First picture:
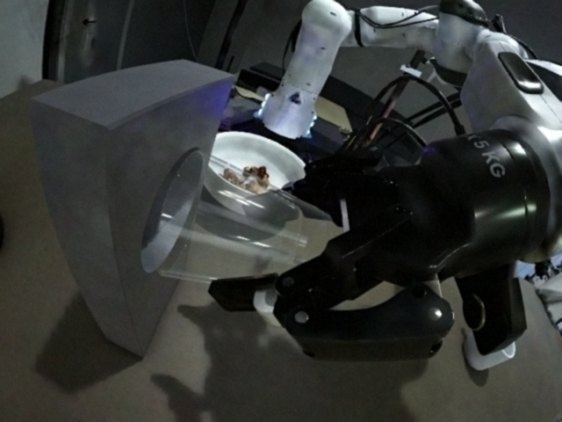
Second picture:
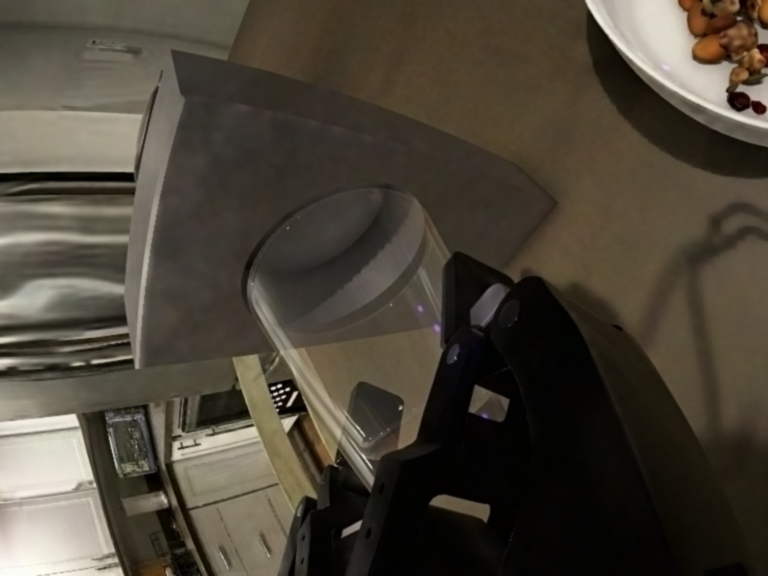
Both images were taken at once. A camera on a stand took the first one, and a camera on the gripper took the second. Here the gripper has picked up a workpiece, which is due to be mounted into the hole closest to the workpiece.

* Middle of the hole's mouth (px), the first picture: (174,210)
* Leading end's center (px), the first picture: (182,213)
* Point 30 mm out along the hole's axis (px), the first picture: (221,230)
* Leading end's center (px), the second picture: (345,272)
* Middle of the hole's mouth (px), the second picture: (338,265)
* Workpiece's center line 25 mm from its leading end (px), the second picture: (373,322)
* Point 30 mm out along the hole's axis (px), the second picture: (375,326)
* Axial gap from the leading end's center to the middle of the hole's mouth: 4.8 mm
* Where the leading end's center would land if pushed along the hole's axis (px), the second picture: (339,264)
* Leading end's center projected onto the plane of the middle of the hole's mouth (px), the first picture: (175,210)
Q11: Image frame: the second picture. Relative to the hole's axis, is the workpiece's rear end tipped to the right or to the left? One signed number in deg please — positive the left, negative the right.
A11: 1.1
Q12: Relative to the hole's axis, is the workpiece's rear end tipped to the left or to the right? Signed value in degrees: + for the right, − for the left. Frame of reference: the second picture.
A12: -1.1
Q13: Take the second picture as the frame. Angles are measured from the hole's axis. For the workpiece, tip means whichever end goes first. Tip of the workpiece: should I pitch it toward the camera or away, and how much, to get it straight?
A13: Toward, 5.0°
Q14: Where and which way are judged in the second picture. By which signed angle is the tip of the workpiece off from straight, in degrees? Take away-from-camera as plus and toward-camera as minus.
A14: +5.0°
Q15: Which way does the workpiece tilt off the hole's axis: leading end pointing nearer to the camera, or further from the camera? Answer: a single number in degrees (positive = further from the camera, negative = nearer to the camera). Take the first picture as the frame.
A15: 1.2
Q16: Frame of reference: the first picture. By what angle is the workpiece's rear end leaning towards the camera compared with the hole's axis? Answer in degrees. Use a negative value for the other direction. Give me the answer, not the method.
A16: 1.2
